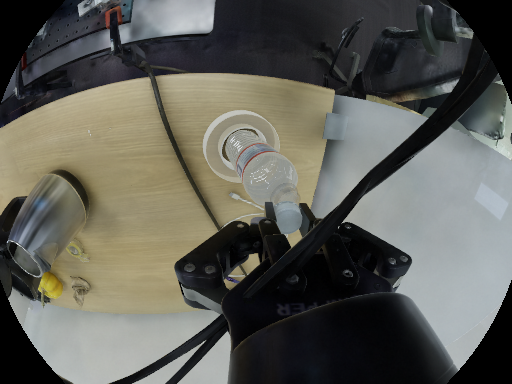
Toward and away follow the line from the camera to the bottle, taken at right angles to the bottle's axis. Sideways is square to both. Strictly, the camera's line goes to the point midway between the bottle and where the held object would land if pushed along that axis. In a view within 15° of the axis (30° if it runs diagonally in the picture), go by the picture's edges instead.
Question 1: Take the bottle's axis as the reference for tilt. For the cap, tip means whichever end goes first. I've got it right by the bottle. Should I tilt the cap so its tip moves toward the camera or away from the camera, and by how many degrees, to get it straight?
Tip toward the camera, 16°
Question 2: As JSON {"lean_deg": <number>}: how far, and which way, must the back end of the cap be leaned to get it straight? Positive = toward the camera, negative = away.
{"lean_deg": -16}
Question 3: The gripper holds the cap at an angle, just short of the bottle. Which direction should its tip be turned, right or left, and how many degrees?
Left, 10 degrees
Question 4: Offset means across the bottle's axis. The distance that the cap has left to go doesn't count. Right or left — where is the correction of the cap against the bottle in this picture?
Right
